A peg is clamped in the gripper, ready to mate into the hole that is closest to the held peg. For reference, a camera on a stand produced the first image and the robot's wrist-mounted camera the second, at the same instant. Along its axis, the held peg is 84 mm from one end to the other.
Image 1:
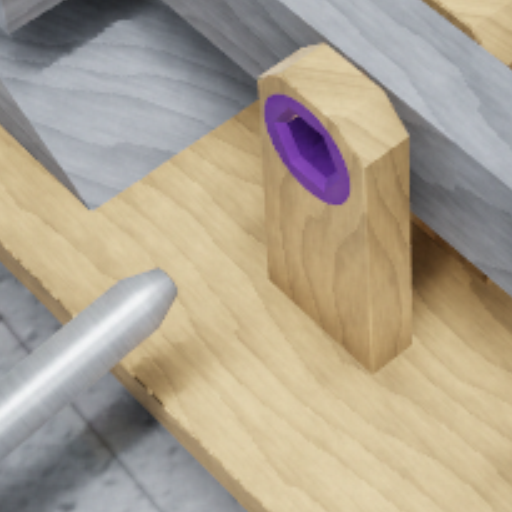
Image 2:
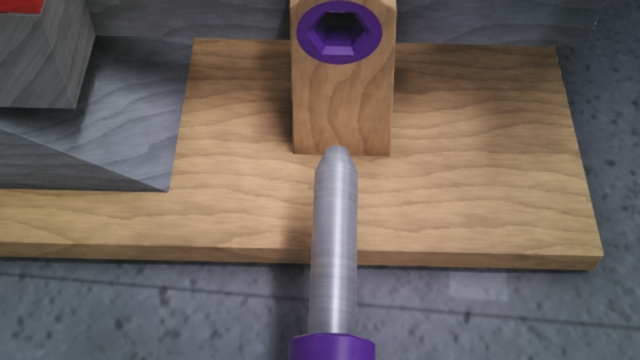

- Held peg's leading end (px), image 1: (169, 279)
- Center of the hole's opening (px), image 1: (308, 149)
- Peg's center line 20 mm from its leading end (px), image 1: (49, 379)
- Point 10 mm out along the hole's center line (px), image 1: (250, 190)
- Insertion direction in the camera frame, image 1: [0.74, -0.56, 0.37]
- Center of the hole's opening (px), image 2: (339, 33)
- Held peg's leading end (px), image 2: (337, 149)
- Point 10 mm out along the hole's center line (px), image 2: (339, 69)
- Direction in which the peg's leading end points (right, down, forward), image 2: [0.04, -0.90, 0.43]
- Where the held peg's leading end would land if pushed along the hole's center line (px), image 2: (337, 56)
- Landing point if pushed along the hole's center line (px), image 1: (308, 180)
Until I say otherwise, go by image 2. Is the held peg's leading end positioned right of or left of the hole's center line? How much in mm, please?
0 mm
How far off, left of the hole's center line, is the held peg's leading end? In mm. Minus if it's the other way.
0
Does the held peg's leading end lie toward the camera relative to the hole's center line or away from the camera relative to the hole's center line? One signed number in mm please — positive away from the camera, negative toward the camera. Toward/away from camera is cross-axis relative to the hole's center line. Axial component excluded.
7
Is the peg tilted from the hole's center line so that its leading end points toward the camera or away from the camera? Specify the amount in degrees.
Toward, 10°
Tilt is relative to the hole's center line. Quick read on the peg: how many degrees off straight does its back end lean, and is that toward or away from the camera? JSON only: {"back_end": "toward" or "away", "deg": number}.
{"back_end": "away", "deg": 10}
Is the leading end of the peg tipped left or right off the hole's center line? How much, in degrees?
Right, 1°
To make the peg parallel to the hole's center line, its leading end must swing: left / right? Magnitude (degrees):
Left, 1°
